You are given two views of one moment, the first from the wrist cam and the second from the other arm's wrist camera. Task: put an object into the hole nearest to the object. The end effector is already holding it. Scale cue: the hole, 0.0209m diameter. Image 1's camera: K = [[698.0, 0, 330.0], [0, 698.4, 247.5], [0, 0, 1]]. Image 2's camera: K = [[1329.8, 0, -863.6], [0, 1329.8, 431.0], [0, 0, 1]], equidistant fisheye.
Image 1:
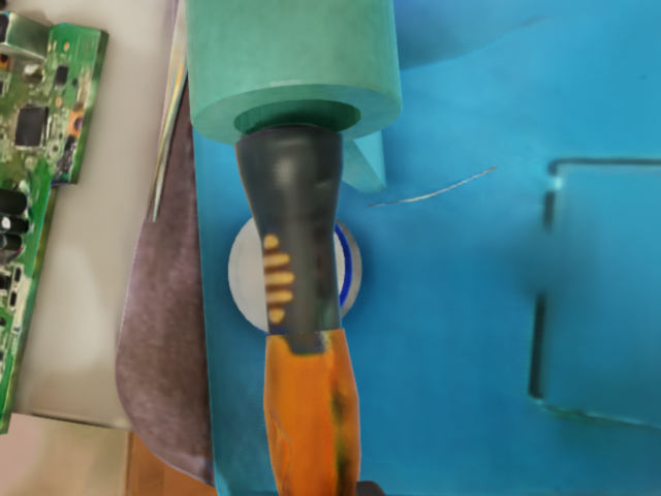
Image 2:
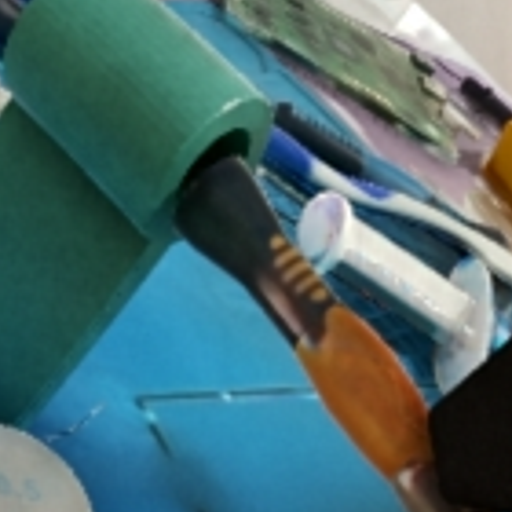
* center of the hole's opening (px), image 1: [297, 121]

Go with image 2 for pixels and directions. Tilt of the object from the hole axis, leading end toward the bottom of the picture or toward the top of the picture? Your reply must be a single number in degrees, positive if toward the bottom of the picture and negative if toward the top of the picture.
-2
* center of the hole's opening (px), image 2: [212, 174]

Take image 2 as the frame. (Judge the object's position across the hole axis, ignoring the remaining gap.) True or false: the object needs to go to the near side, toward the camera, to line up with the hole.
False
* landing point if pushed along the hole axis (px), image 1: [288, 127]
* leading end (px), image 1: [288, 131]
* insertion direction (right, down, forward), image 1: [-0.08, -0.99, 0.12]
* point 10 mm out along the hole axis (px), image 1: [302, 181]
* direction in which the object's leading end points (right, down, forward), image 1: [-0.09, -0.99, 0.09]
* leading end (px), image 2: [201, 187]
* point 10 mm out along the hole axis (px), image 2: [248, 212]
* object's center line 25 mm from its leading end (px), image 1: [301, 280]

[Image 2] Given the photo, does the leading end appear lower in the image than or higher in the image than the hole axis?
lower

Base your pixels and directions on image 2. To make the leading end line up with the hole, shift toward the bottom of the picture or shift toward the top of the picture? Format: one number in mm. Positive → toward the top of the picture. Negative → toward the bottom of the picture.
3.2

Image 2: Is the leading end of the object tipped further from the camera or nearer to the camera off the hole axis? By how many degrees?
1 deg nearer
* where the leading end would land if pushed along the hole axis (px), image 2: [198, 184]

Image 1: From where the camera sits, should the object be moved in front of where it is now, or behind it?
in front

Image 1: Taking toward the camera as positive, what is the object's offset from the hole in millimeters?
-3.2 mm
